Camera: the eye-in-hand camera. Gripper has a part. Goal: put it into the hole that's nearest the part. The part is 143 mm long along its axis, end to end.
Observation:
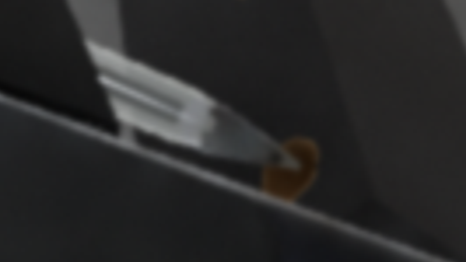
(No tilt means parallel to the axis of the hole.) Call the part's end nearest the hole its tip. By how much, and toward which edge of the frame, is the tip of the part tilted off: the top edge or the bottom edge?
10° toward the top edge
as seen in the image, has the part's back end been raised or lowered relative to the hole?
it's been lowered.
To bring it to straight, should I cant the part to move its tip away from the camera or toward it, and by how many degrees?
Tip away from the camera, 7°
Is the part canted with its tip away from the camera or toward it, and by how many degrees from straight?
Tip toward the camera, 7°
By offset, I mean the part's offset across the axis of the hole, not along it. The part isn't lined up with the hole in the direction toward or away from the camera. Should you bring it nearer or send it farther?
Farther
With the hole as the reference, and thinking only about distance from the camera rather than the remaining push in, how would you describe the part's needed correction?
Further from the camera
